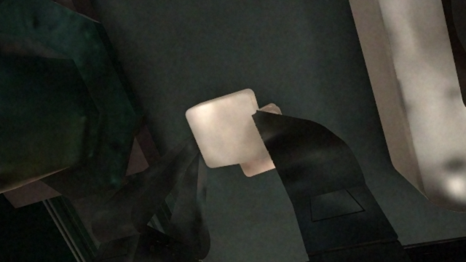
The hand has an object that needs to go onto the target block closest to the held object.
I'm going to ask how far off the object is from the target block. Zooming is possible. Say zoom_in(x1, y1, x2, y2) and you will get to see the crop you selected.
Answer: zoom_in(120, 20, 330, 230)
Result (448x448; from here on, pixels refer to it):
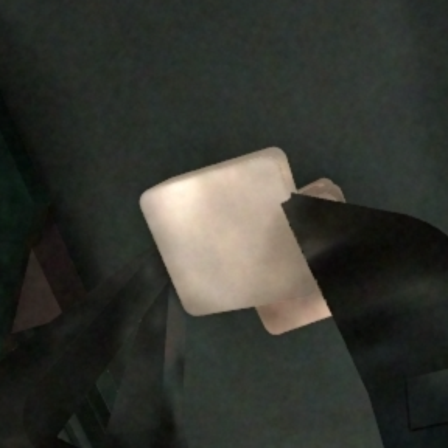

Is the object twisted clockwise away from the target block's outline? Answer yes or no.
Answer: Yes

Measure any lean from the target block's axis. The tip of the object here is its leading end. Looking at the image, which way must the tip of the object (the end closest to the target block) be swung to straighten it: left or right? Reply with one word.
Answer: right

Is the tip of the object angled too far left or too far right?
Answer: Too far left

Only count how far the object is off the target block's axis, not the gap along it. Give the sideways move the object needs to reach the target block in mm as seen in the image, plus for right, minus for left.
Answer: +17.9 mm

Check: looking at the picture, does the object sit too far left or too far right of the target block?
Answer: Too far left

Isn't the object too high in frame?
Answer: Yes

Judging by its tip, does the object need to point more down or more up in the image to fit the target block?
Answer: down

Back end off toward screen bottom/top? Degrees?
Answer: Toward screen bottom, 3°
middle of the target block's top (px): (298, 269)
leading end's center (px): (240, 223)
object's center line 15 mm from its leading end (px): (231, 238)
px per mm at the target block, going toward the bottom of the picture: 2.8
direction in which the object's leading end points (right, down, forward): [0.16, -0.31, 0.94]
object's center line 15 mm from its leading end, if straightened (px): (225, 235)
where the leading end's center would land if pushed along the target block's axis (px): (246, 218)
